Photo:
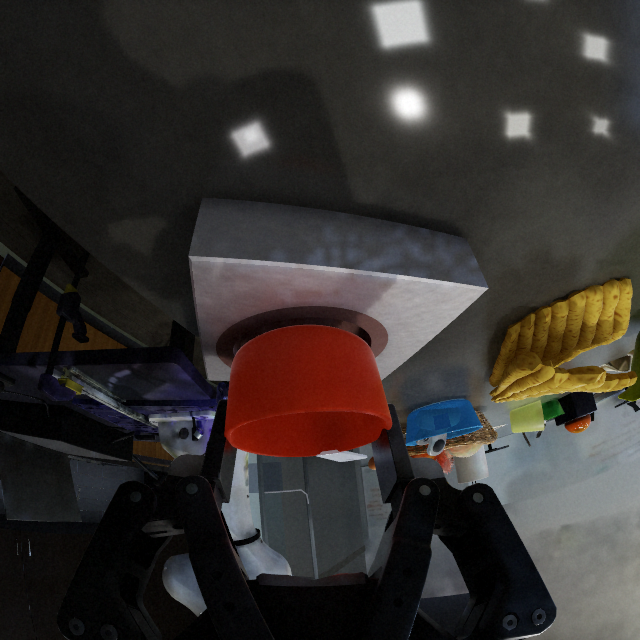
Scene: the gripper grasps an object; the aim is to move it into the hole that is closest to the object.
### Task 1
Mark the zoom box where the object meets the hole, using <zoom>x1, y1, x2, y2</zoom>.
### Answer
<zoom>150, 200, 450, 500</zoom>
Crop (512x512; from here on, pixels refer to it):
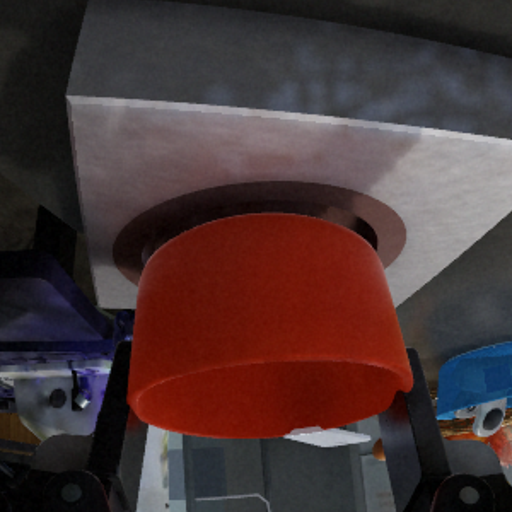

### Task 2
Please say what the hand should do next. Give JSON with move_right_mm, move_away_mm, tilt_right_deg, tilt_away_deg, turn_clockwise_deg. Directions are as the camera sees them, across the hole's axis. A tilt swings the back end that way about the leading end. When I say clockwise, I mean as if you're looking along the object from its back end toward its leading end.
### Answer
{"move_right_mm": 0.3, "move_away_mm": 7.8, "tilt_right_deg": 0, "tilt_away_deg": 8, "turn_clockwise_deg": 0}

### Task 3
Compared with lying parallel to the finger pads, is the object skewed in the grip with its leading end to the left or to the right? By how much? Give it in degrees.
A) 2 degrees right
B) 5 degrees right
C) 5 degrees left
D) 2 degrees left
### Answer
C

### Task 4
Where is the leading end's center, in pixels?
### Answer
(260, 276)

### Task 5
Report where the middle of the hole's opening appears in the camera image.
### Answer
(260, 259)

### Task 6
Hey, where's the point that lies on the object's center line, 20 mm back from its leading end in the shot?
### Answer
(266, 352)

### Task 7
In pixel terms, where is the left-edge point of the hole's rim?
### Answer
(144, 267)

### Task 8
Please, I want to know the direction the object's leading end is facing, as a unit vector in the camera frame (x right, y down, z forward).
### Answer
[-0.10, -0.79, 0.60]

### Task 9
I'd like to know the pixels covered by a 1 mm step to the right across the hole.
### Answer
3.8

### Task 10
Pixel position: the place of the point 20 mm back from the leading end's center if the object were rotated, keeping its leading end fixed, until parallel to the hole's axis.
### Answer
(267, 355)
